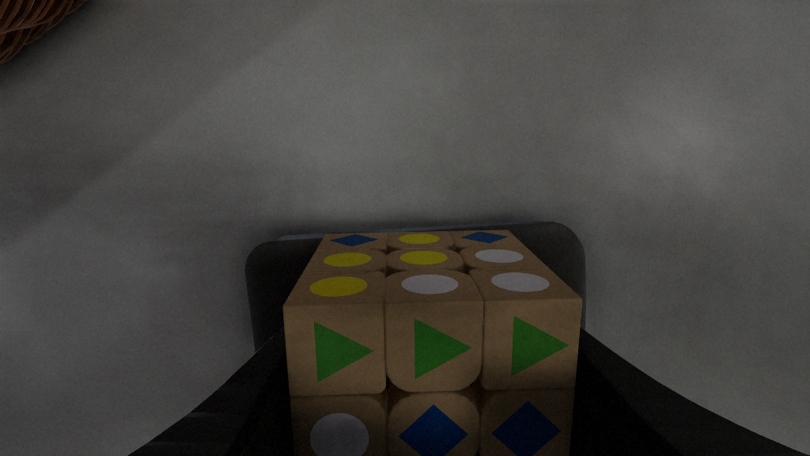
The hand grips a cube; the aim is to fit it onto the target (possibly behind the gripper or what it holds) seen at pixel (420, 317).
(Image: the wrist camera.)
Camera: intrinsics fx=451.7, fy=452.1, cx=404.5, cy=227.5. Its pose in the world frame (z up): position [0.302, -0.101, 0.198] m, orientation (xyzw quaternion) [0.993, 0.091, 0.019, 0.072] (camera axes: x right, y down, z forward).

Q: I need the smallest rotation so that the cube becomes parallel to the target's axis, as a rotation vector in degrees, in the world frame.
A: [-5, -1, 0]
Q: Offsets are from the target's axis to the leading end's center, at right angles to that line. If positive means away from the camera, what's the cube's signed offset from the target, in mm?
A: -2.4 mm
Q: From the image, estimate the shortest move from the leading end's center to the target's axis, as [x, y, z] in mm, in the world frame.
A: [1.5, -2.0, 0.0]
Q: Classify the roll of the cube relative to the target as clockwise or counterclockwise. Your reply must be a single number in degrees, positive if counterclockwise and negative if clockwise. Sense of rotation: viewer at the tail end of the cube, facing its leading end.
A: -3
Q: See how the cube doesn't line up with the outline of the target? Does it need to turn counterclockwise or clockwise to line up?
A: counterclockwise
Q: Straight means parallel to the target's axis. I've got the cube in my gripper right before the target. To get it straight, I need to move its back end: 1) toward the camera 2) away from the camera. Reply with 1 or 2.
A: 1
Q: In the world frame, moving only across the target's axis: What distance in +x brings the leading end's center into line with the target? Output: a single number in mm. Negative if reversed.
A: 1.5
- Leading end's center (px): [417, 316]
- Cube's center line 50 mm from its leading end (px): [432, 417]
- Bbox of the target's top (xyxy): [244, 229, 585, 401]
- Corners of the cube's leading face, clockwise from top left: [325, 233], [508, 229], [501, 392], [334, 397]
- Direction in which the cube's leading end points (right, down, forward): [-0.03, -0.23, 0.97]
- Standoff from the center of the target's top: 5.6 mm
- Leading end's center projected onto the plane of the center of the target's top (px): [416, 311]
